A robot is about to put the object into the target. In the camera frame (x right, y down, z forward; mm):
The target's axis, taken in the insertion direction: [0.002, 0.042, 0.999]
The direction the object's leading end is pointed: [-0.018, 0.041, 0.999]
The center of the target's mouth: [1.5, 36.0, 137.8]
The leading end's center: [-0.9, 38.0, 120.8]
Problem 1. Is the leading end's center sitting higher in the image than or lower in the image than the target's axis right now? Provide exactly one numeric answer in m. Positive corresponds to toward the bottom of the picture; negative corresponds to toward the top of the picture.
0.0027
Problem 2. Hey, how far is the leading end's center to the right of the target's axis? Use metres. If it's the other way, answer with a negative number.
-0.0023
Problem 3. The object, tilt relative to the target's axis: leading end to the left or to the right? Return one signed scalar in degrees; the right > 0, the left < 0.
-1
